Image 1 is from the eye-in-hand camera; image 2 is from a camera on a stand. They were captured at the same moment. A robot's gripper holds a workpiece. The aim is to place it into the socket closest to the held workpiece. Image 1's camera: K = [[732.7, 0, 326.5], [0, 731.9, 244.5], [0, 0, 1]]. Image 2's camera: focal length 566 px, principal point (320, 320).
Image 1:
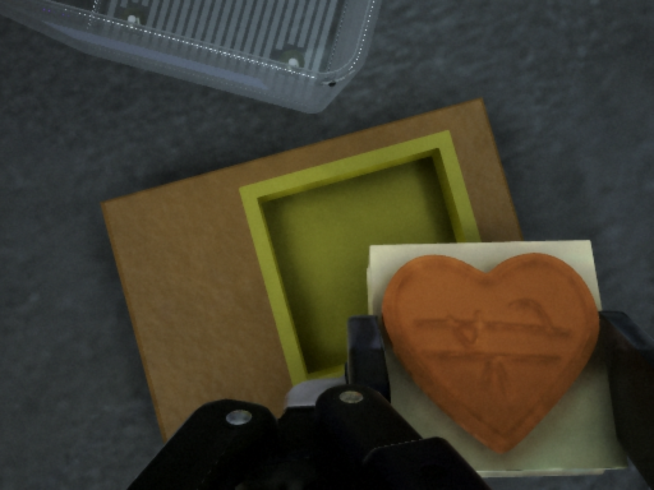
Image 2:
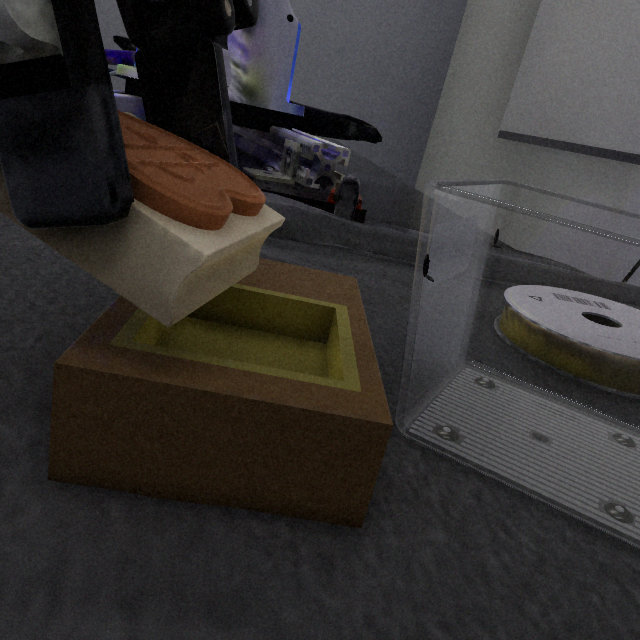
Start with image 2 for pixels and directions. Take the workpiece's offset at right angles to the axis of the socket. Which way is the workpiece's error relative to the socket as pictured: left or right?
Left

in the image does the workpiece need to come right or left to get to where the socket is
right

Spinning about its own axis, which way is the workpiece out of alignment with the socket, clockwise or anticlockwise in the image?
It's out clockwise.

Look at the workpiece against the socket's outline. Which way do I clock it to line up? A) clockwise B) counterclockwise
B

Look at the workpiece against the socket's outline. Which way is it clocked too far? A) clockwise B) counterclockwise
A

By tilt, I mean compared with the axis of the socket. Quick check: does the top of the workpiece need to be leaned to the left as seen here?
Yes.

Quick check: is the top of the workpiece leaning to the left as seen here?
No.

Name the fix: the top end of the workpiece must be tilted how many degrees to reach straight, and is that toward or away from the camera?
7 degrees away from the camera

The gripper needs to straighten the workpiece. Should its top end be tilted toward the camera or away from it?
away

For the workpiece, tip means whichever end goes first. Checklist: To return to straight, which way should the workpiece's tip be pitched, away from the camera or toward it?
The tip should be pitched 7° toward the camera.

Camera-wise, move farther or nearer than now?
Farther

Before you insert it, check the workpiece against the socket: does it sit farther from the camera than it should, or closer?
Closer

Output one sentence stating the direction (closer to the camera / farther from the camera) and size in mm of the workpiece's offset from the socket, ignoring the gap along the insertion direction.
The workpiece is 11 mm closer to the camera.
